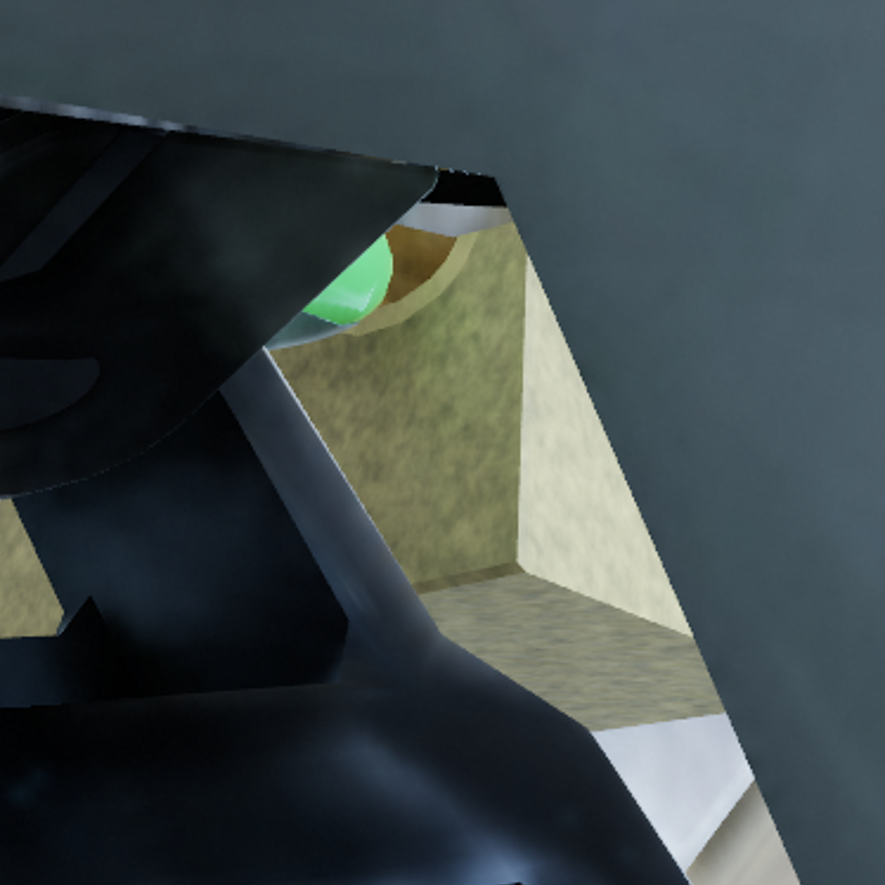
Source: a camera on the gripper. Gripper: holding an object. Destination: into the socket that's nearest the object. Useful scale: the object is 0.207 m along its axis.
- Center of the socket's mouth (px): (391, 204)
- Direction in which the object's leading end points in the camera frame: [0.74, 0.14, 0.66]
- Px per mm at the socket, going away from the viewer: 9.1
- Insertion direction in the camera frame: [0.68, 0.35, 0.64]
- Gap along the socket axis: 3.2 mm
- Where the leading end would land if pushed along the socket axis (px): (408, 286)

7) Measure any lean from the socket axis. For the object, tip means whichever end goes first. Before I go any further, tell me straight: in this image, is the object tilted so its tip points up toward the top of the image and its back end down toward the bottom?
Yes

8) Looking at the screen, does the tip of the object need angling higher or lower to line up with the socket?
Lower

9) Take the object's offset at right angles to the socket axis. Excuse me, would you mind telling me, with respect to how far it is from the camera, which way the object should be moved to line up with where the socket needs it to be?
Farther from the camera
